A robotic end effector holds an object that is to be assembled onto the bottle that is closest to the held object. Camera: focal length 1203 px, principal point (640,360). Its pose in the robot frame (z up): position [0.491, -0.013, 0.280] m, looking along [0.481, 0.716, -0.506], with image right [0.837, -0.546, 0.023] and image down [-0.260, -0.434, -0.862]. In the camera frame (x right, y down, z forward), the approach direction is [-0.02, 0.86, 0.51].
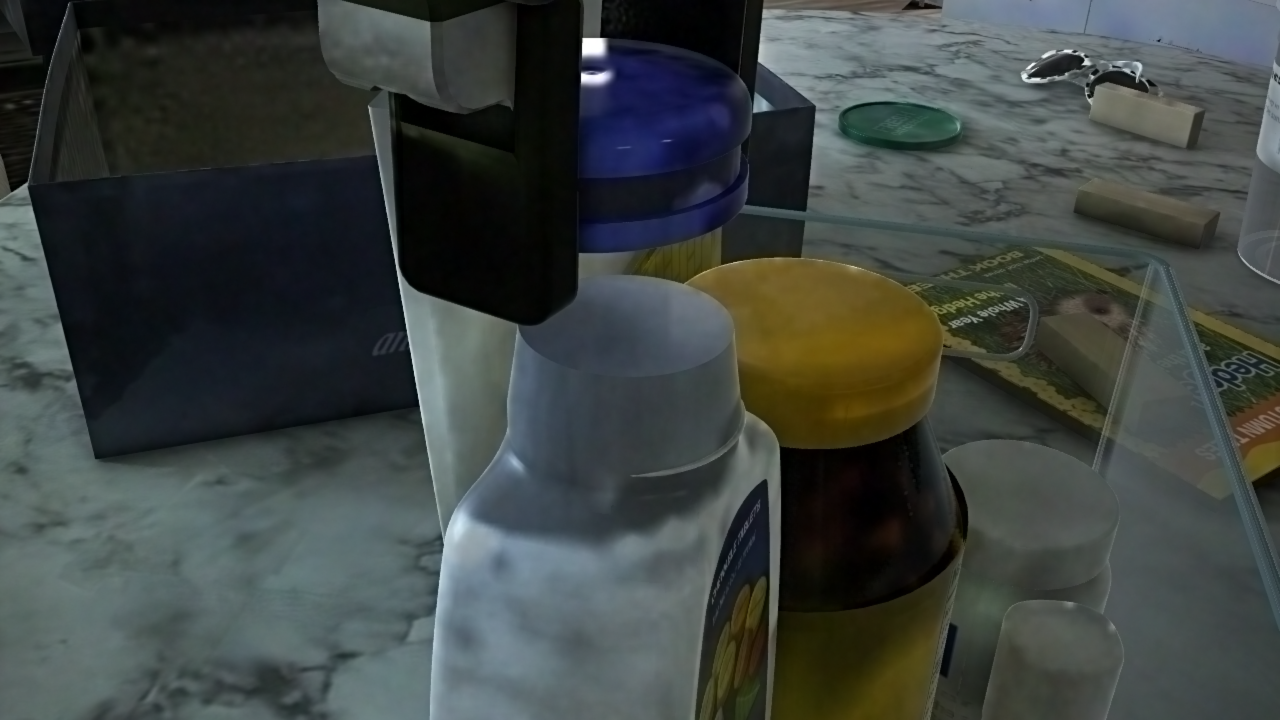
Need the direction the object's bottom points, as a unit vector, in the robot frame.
[0.00, -0.02, -1.00]
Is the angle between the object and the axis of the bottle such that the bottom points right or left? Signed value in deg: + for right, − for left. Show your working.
Bottom at (592,190)
10 mm back along its center line: (591,115)
If it were straight, that would be at (592,115)
The difference has a component of 0.7 px left
At about 7.98 px/mm, that's 0.7 / 7.98 = 0.1 mm
Its top leans asin(0.1 / 10) = 1° that way, so its bottom points right
Answer: 1
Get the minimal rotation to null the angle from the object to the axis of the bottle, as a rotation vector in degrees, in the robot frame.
[1, 0, 0]
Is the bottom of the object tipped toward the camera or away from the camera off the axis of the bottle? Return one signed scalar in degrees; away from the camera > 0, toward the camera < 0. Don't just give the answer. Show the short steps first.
If it were straight, the object would be seen about 68° from end-on
It's seen about 68° from end-on
Its top leans 68 - 68 = 0°
Answer: 0
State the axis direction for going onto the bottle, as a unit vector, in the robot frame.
[0.00, 0.00, -1.00]
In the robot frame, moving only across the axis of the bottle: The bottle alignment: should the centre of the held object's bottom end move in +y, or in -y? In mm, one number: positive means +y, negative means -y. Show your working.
Move right ≈ 4.8 mm, along [0.85, -0.53, 0.00]
Move away from the camera ≈ 2.8 mm, along [0.53, 0.85, 0.00]
y: 4.8 × -0.53 + 2.8 × 0.85 = -0.2 mm
Answer: -0.2
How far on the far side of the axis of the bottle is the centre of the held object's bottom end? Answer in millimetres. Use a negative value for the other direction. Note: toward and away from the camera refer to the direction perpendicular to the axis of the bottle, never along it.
-2.8
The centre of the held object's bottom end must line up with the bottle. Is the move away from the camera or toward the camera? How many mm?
Away, 2.8 mm
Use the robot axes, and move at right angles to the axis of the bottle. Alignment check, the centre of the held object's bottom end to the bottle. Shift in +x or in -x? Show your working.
Move right ≈ 4.8 mm, along [0.85, -0.53, 0.00]
Move away from the camera ≈ 2.8 mm, along [0.53, 0.85, 0.00]
x: 4.8 × 0.85 + 2.8 × 0.53 = 5.6 mm
Answer: +x
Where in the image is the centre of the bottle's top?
(626,320)
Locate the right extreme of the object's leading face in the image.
(746,191)
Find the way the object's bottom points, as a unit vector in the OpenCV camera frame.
[-0.01, 0.87, 0.49]
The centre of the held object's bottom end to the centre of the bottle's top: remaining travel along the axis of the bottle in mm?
20.7 mm
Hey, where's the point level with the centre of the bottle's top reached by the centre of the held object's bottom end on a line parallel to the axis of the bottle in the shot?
(592,329)
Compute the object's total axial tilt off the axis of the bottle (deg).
1°
